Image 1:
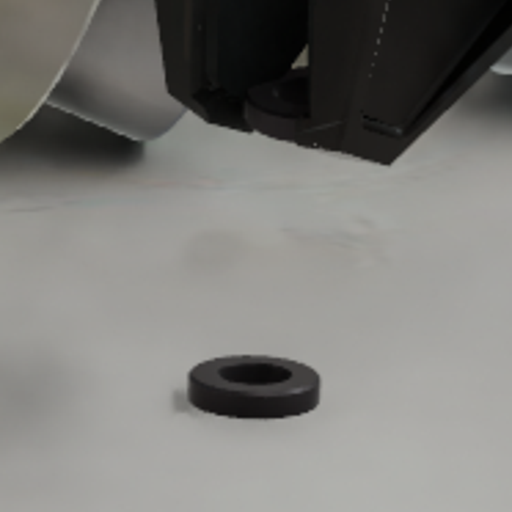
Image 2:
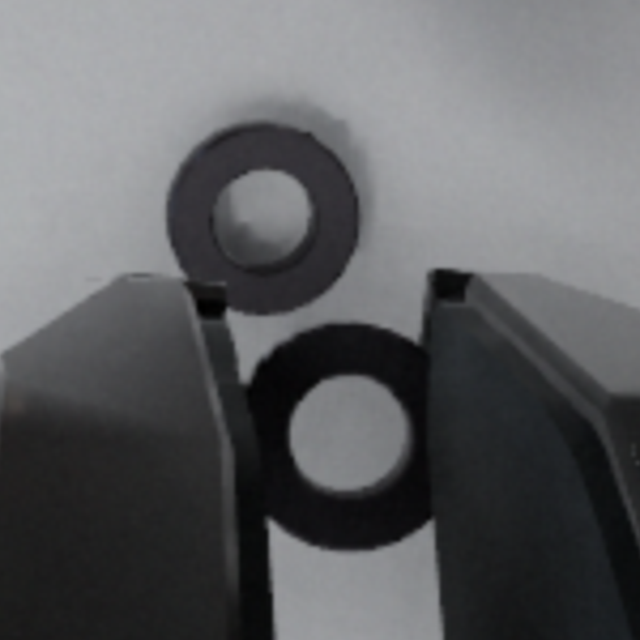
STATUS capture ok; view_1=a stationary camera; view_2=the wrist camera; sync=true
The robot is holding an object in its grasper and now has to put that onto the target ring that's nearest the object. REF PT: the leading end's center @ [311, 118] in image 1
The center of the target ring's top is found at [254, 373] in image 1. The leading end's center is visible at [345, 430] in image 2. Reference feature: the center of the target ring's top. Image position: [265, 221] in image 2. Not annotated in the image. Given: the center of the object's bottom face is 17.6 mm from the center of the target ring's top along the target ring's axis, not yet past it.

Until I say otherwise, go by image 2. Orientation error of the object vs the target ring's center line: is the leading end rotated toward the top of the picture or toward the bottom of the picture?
Down
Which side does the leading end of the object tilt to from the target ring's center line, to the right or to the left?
Right
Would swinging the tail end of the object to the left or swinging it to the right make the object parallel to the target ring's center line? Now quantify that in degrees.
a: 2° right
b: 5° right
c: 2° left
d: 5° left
b
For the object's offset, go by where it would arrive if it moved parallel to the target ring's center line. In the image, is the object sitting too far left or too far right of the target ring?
Right
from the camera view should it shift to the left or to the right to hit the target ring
to the left
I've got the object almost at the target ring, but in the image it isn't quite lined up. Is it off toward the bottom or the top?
bottom
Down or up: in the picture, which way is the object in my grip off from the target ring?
down
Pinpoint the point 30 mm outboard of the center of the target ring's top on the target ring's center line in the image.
[378, 370]
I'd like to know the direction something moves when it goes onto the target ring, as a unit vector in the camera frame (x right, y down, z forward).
[-0.07, -0.07, 0.99]
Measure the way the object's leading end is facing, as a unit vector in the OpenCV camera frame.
[0.01, 0.05, 1.00]
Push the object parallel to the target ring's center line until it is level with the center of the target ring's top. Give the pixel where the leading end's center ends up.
[284, 334]
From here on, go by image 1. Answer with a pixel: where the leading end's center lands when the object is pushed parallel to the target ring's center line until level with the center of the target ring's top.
[303, 356]
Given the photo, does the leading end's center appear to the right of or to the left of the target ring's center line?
Right
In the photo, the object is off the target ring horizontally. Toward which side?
The right side
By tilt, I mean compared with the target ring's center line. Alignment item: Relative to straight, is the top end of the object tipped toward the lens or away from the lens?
The top end is tipped 8° toward the lens.
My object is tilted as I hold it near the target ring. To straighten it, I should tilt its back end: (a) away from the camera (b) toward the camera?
a
